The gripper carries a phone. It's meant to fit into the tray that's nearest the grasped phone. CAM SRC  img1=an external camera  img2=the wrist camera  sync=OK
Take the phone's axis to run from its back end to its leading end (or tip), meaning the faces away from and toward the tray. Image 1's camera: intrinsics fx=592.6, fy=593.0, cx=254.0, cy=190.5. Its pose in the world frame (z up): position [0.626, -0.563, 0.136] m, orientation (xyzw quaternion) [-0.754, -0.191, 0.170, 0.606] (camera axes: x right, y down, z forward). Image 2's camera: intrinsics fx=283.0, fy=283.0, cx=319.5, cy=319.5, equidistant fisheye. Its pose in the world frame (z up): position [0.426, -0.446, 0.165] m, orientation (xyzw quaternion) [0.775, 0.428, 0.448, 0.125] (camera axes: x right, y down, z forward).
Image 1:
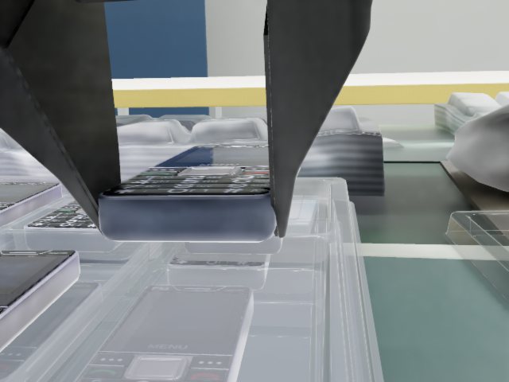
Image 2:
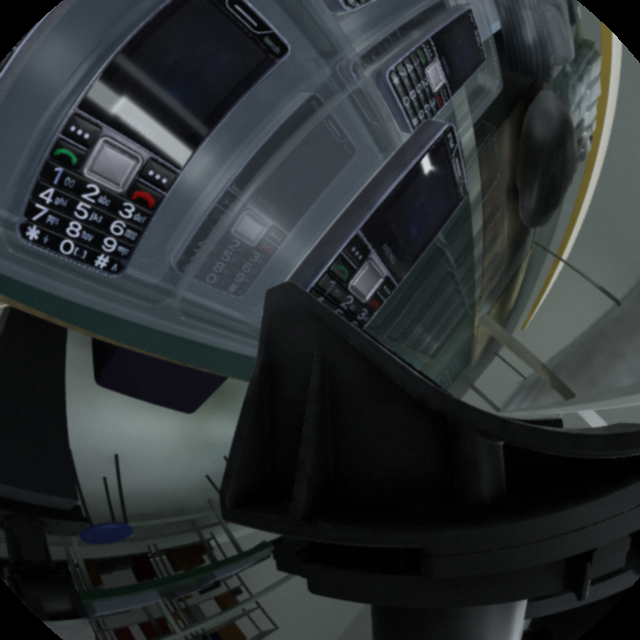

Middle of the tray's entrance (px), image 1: (218, 290)
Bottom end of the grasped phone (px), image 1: (223, 201)
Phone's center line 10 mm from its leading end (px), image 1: (221, 175)
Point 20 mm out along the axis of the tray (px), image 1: (216, 237)
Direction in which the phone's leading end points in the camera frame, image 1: [0.03, 0.98, 0.19]
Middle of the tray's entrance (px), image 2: (314, 229)
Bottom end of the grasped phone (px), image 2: (371, 233)
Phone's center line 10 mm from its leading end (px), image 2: (387, 242)
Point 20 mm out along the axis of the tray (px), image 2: (338, 245)
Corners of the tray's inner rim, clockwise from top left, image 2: (364, 81), (414, 184), (279, 348), (171, 311)
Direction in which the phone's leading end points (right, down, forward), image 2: [-0.59, -0.56, 0.58]
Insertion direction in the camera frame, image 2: [-0.59, -0.58, 0.57]
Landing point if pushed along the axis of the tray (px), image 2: (330, 211)
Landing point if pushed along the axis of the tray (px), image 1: (225, 278)
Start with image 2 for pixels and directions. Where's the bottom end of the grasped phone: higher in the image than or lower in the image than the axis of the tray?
Higher
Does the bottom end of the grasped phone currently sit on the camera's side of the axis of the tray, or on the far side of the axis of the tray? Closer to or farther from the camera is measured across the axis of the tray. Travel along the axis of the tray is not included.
Far side
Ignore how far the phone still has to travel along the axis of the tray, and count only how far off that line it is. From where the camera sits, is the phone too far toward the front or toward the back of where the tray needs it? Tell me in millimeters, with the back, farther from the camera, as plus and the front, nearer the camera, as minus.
+3.2 mm
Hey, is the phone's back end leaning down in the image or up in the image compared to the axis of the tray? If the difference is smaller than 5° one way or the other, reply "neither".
neither
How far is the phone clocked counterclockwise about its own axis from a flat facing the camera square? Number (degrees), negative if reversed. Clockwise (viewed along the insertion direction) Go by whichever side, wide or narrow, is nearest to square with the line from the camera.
-18
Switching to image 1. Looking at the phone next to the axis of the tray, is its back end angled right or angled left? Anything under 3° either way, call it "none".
none
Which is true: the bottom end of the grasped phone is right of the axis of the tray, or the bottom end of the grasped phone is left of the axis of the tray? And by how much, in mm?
Right, 2.9 mm
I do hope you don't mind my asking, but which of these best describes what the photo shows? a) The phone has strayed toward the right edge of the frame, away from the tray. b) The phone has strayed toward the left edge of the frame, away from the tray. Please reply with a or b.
a
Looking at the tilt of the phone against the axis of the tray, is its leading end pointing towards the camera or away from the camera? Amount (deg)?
Towards, 1°
